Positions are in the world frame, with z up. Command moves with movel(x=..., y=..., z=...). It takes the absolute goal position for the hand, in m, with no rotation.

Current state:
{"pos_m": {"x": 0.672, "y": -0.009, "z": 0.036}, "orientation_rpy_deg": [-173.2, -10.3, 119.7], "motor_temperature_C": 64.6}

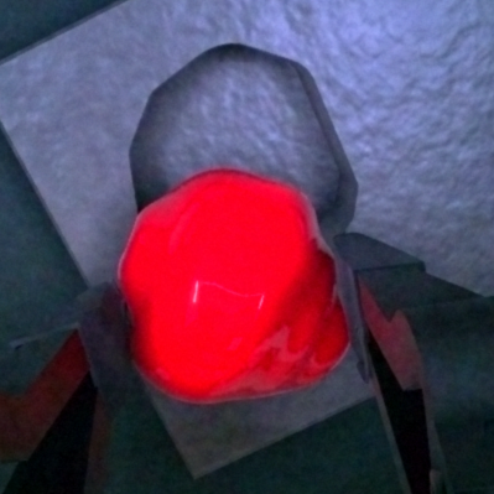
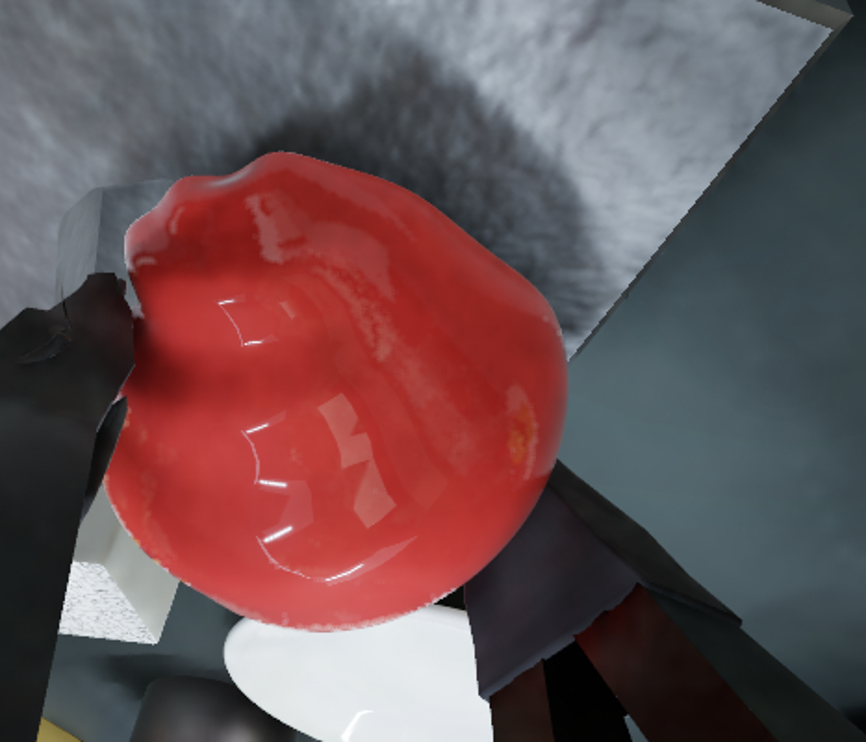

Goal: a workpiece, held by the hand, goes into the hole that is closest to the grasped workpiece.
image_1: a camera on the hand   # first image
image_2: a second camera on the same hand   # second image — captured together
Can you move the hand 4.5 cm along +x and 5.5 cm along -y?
movel(x=0.717, y=-0.064, z=0.036)
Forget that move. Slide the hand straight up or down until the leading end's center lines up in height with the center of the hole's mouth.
movel(x=0.672, y=-0.009, z=0.022)
